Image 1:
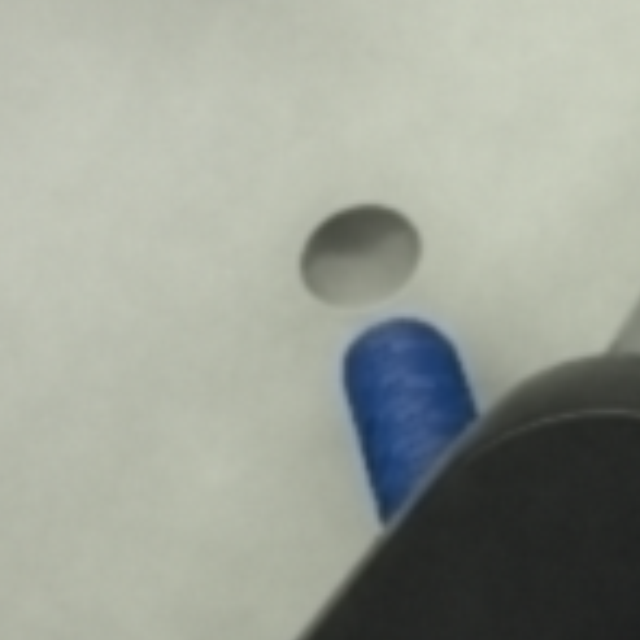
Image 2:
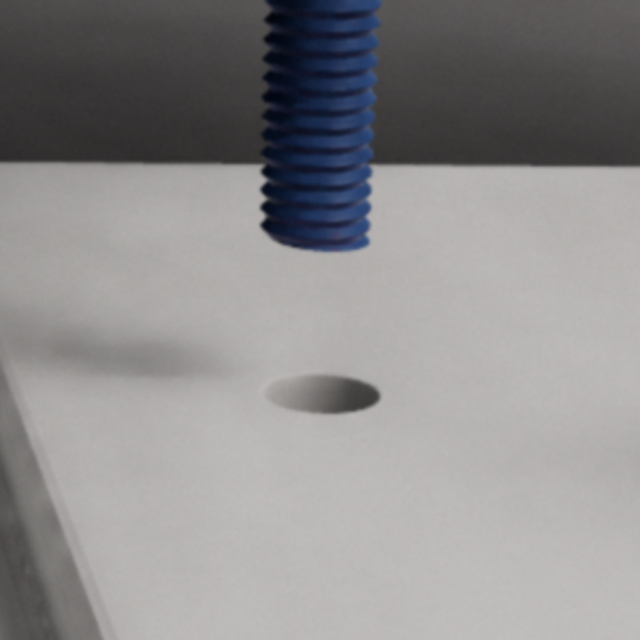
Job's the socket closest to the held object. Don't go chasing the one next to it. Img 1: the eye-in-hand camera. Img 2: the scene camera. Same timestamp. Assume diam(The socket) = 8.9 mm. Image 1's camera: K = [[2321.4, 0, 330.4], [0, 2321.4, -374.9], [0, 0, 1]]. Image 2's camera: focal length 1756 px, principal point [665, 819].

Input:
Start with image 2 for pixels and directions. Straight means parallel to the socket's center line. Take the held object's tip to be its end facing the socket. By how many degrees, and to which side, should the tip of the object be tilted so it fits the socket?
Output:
2° to the right

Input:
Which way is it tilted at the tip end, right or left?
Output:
left
